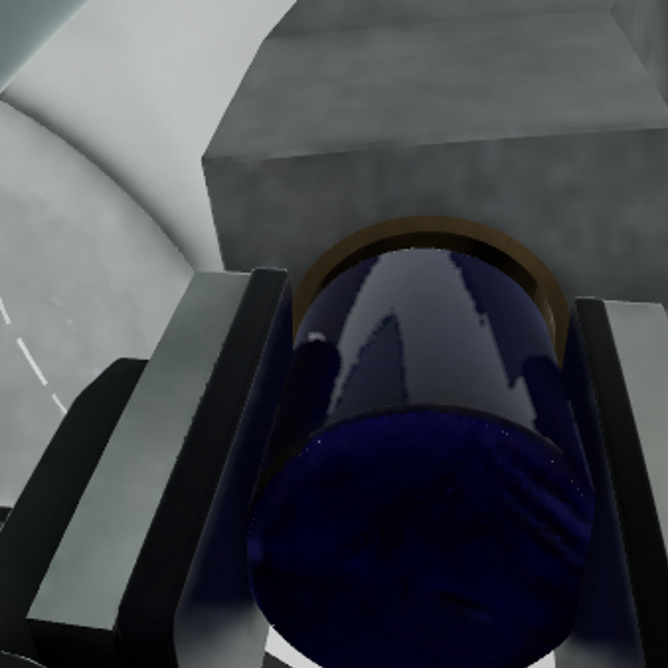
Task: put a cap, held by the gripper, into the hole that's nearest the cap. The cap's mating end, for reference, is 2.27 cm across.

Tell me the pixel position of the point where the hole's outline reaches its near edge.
[429, 231]
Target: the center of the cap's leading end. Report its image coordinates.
[423, 369]
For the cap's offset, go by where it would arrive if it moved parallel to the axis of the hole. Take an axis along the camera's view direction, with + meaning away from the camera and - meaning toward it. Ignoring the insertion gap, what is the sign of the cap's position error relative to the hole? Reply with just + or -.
-
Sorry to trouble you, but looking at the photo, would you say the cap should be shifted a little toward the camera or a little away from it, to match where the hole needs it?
away
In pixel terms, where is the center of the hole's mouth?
[428, 343]
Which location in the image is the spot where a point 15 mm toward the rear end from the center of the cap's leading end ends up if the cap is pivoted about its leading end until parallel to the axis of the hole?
[422, 488]
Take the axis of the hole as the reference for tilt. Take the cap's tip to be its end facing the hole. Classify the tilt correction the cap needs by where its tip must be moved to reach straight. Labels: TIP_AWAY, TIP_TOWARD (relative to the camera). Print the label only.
TIP_TOWARD
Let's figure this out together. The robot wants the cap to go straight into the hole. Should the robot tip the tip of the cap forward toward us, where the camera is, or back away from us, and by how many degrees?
Forward toward us, 7.6 degrees.
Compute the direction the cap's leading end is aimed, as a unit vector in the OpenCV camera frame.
[-0.05, -0.41, 0.91]
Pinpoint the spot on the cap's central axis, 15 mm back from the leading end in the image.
[424, 466]
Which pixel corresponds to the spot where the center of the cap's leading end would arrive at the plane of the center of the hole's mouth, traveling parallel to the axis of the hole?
[424, 268]
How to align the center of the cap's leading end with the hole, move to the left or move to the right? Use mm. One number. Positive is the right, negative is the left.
0.5
